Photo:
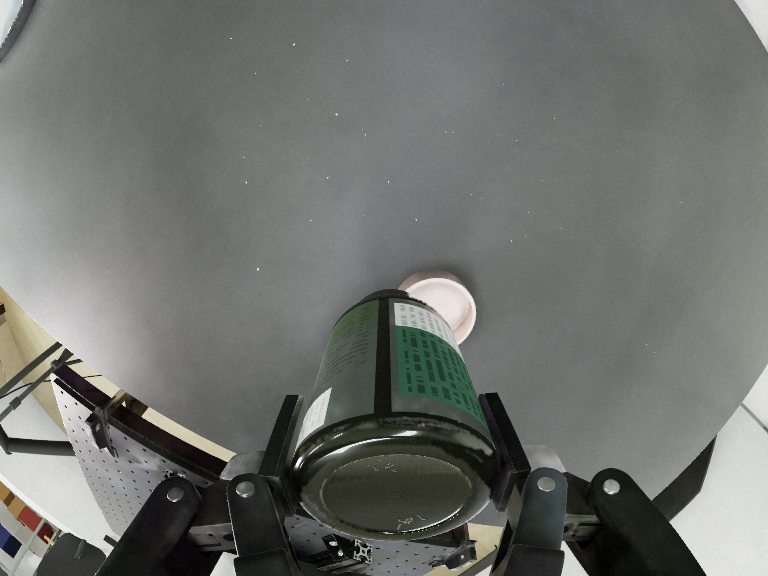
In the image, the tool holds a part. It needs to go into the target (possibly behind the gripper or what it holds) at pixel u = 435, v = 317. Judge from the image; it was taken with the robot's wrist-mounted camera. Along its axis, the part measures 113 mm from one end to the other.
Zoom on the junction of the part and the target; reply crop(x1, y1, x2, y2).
crop(290, 196, 670, 576)
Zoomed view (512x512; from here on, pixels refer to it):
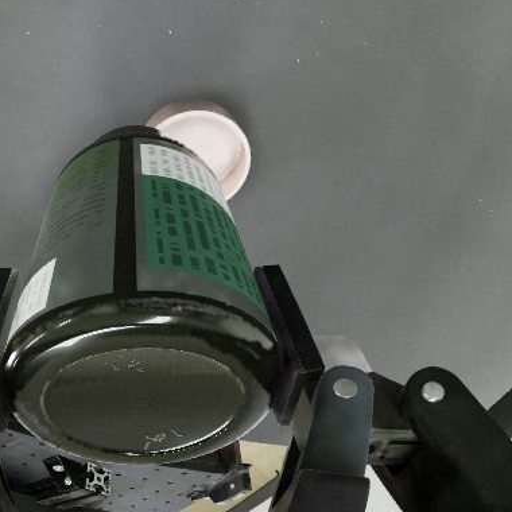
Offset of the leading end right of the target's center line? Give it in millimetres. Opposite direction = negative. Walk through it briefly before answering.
Leading end at (135, 177), target at (195, 164)
Gap along the axis ≈ 18.9 mm
Pushed straight in, it lands at (135, 158)
Its miss has a component of 58.4 px left
Scale that way ≈ 2.15 px/mm
Offset = 58.4 / 2.15 = 27.2 mm
So: -27.2
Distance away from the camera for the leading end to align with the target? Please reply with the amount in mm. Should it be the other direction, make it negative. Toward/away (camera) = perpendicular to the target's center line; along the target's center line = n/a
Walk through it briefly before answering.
Leading end at (135, 177), target at (195, 164)
Gap along the axis ≈ 18.9 mm
Pushed straight in, it lands at (135, 158)
Its miss has a component of 15.2 px closer to the camera
Scale that way ≈ 1.92 px/mm
Offset = 15.2 / 1.92 = 7.9 mm
So: +7.9
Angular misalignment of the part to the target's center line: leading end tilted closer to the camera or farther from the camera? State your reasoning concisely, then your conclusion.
If it were straight, the part would be seen about 29° from end-on
It's seen about 27° from end-on
Its back end leans 29 - 27 = 2° closer to the camera, so its leading end points farther from the camera
So: Farther
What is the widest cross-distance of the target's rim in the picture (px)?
103
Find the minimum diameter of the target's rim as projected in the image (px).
91
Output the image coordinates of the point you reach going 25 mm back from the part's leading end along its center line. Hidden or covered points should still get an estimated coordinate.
(136, 208)
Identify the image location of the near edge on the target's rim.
(189, 115)
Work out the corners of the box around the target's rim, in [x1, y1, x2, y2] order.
[143, 115, 246, 208]
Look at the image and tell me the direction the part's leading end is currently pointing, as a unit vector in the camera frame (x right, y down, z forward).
[0.00, -0.35, 0.94]
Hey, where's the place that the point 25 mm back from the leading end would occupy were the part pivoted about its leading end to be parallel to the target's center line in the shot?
(136, 209)
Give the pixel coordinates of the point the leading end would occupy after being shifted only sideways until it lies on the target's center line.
(200, 184)
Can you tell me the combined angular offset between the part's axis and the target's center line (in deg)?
2
